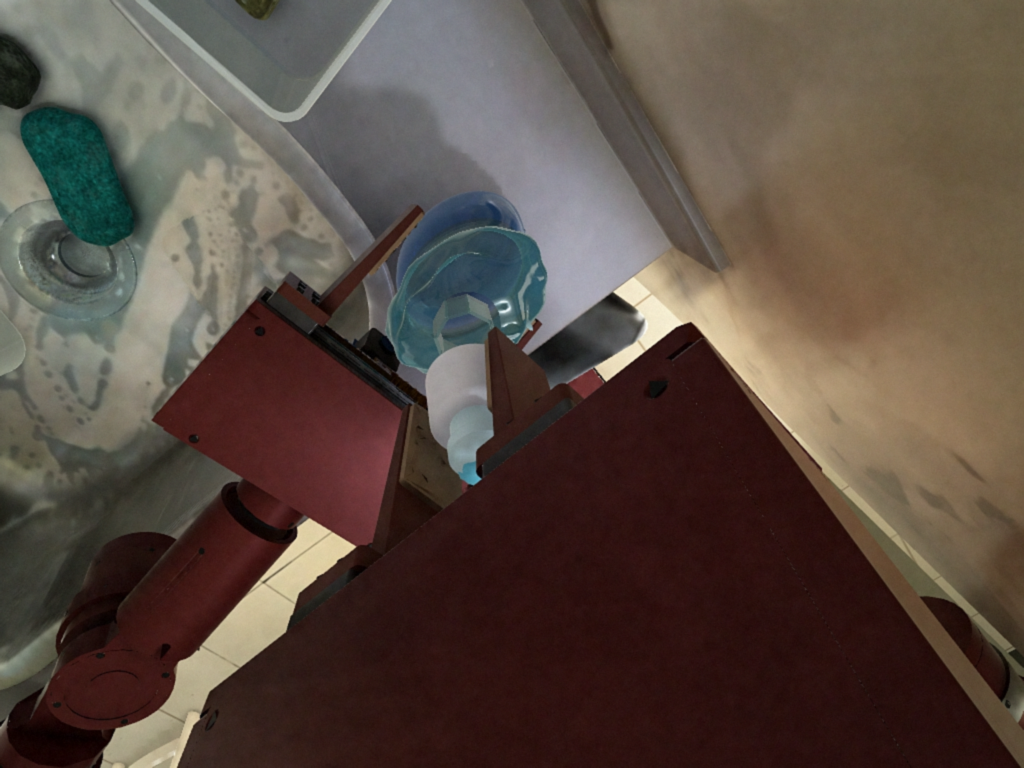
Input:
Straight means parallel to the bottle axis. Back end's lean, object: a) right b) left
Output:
a
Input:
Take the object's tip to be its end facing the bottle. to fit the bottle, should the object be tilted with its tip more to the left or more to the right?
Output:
right
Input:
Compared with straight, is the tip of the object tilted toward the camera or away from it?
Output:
The tip is tilted 12° toward the camera.
